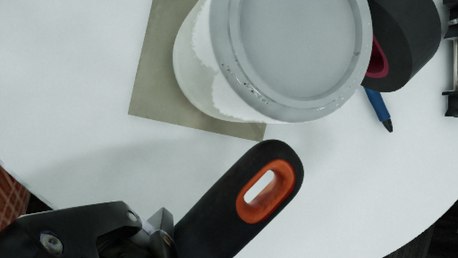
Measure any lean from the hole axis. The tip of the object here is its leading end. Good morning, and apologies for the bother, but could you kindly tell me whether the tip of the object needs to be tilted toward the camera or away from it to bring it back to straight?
Away
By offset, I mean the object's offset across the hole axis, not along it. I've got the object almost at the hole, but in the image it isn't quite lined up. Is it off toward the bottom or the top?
bottom
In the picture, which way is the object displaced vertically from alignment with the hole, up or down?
Down
